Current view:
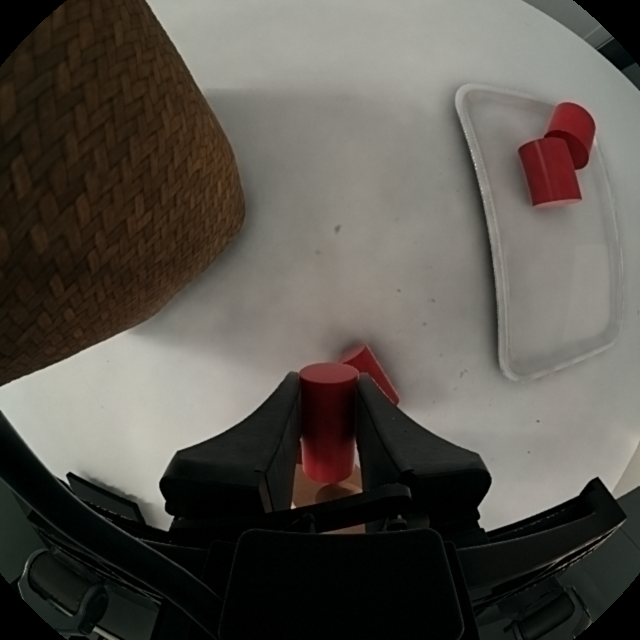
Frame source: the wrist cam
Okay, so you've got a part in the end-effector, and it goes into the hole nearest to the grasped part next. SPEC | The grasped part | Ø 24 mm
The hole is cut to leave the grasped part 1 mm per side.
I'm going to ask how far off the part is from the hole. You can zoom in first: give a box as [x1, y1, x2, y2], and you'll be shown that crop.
[210, 310, 420, 520]
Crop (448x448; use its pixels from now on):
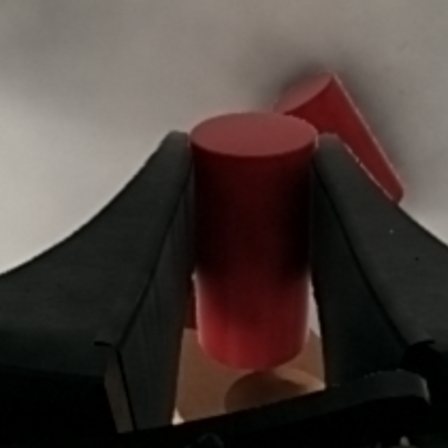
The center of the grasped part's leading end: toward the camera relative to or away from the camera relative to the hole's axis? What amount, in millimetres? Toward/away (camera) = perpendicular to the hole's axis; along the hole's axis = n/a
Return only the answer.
toward, 0.5 mm
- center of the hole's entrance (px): (278, 402)
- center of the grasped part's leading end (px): (253, 335)
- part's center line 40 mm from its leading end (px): (253, 175)
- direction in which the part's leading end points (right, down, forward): [0.01, 0.98, 0.18]
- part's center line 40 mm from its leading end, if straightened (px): (254, 174)
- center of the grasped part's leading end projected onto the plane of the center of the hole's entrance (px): (252, 403)
